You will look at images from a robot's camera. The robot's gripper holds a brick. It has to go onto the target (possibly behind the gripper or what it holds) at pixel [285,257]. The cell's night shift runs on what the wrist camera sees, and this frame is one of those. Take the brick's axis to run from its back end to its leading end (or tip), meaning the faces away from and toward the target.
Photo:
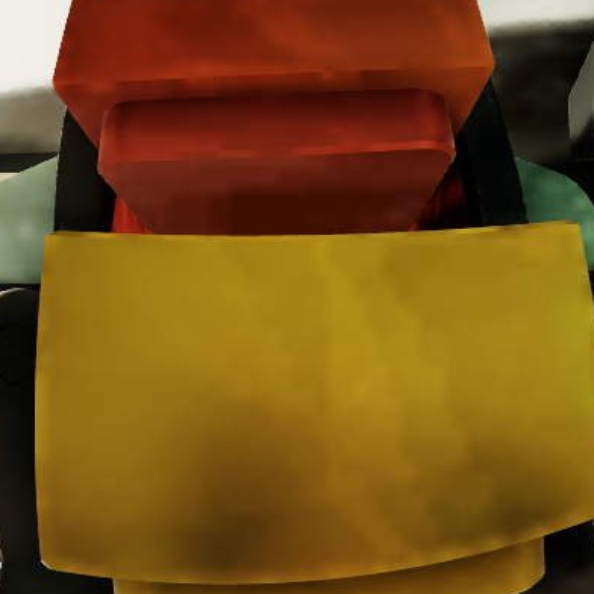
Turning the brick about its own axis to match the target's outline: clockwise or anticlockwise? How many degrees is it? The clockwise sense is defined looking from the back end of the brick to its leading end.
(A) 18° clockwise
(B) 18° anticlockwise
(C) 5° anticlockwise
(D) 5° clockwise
C

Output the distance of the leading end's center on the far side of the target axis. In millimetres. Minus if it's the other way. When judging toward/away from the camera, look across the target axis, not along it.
-2.0

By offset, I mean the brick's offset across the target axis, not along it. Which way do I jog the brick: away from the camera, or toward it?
away

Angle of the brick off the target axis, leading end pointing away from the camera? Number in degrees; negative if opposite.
-1

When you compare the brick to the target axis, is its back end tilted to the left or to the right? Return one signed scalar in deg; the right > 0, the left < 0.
-1

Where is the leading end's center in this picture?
(288,308)

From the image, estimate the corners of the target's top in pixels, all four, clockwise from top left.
(78,159), (473,142), (371,292), (209,300)

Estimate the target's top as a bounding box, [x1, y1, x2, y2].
[78, 142, 473, 300]

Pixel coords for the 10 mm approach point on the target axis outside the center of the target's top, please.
(290,342)

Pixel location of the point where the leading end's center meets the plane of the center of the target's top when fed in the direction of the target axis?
(285,253)

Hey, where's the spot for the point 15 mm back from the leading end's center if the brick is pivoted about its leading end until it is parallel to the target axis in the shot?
(297,442)

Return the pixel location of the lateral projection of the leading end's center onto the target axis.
(288,310)
